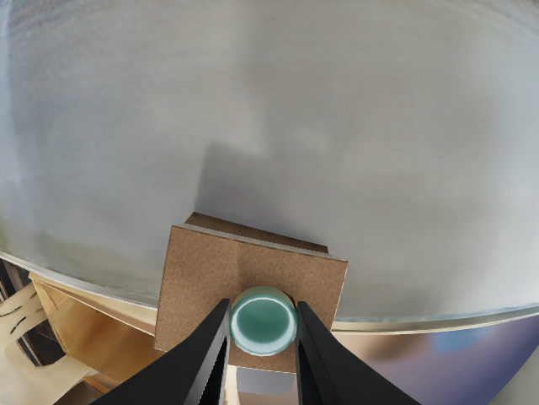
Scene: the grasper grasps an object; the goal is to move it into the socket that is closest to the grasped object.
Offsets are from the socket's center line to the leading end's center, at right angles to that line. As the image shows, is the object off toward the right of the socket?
No
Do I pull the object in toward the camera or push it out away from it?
Push it out away from the camera, 5.2 mm.
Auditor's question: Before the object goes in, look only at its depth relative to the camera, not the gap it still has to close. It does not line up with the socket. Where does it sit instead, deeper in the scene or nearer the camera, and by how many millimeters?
Nearer the camera, 5.2 mm
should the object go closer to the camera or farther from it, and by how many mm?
farther from the camera, 5.2 mm
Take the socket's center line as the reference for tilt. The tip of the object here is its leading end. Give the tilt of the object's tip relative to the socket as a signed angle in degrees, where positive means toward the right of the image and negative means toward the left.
+5°
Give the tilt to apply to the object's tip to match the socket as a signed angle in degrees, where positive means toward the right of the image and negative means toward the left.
-5°
